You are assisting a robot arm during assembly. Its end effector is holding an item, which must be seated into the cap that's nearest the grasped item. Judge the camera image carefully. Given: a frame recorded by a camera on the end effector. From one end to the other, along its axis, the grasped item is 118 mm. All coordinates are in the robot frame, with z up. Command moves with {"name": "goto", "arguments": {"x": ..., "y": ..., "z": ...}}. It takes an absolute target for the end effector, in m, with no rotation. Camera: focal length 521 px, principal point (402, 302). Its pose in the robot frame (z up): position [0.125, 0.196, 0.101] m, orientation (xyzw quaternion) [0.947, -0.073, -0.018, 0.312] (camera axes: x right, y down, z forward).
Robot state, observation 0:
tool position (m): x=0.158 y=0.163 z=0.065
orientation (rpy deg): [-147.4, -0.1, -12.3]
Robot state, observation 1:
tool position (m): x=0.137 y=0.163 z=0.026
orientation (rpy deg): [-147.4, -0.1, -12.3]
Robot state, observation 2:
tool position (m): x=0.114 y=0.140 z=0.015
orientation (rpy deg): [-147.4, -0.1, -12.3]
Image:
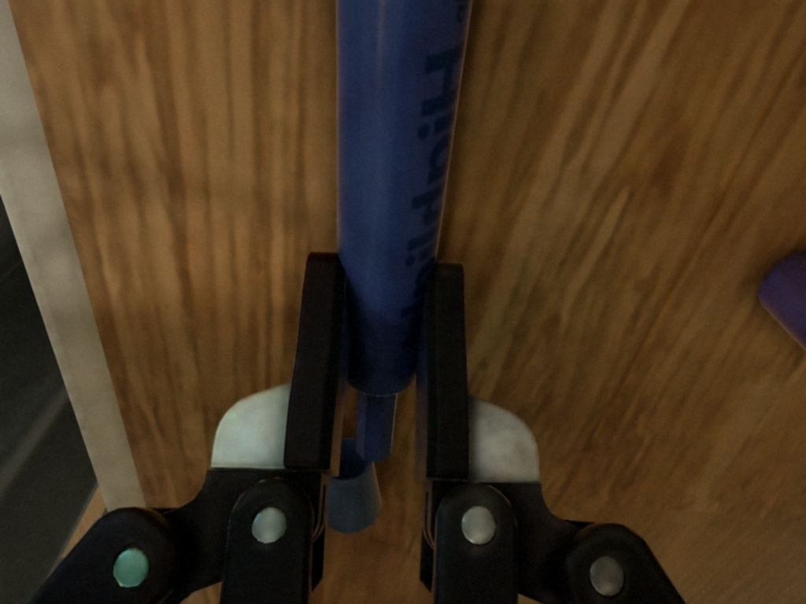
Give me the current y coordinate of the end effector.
0.140
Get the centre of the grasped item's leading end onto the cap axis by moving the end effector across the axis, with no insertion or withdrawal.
{"name": "goto", "arguments": {"x": 0.105, "y": 0.141, "z": 0.006}}
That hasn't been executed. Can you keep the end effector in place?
{"name": "goto", "arguments": {"x": 0.114, "y": 0.140, "z": 0.015}}
